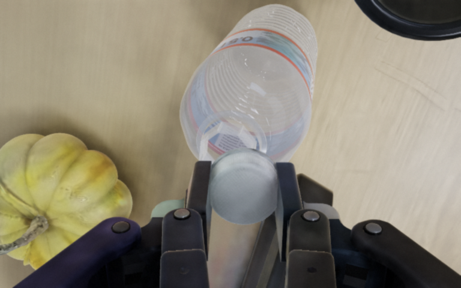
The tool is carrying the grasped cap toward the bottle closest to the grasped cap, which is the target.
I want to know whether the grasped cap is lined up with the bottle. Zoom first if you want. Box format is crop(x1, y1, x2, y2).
crop(200, 90, 380, 270)
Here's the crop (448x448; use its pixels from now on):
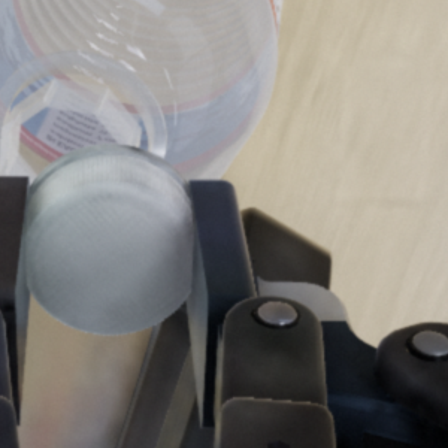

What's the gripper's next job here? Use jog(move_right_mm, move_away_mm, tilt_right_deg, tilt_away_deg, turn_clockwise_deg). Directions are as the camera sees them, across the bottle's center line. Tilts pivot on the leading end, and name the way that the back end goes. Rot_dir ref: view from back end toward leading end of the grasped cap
jog(-10.3, -4.8, -10, 4, 0)

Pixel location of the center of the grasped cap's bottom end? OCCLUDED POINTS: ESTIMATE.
(109, 223)

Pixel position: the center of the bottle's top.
(64, 163)

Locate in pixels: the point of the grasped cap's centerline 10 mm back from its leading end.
(110, 255)

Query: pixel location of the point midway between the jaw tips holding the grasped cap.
(109, 232)

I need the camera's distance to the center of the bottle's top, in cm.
19.4 cm

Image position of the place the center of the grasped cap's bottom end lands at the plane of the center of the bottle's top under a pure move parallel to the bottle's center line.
(113, 210)
